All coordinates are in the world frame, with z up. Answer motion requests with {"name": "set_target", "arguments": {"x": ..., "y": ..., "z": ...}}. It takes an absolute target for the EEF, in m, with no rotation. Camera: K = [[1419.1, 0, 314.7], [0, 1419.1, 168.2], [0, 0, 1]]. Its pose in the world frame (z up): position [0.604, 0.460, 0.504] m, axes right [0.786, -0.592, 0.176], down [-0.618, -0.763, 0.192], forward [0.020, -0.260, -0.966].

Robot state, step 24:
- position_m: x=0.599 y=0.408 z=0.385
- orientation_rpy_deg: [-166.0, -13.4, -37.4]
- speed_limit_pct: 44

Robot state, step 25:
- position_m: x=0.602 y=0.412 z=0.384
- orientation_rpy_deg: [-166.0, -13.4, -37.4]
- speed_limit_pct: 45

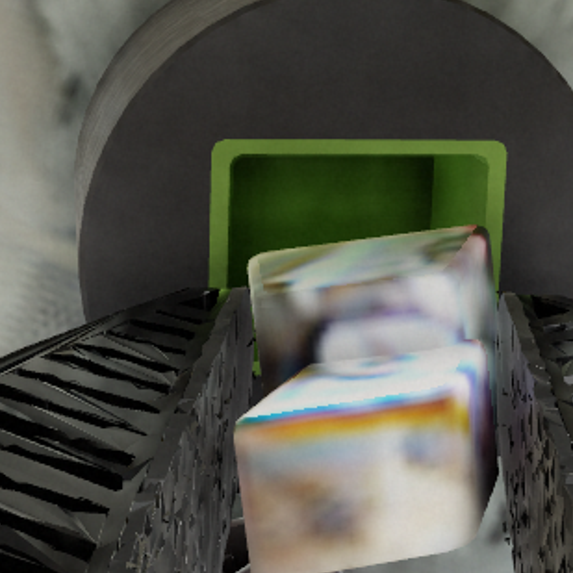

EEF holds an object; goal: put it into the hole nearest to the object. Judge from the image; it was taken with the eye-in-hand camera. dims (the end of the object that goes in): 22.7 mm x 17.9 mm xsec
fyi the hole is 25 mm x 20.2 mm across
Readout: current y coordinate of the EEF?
0.412
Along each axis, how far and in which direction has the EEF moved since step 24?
x=0.003 y=0.004 z=-0.001
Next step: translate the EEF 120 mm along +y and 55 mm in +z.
{"name": "set_target", "arguments": {"x": 0.602, "y": 0.532, "z": 0.439}}
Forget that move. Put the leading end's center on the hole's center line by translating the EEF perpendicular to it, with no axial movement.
{"name": "set_target", "arguments": {"x": 0.605, "y": 0.417, "z": 0.384}}
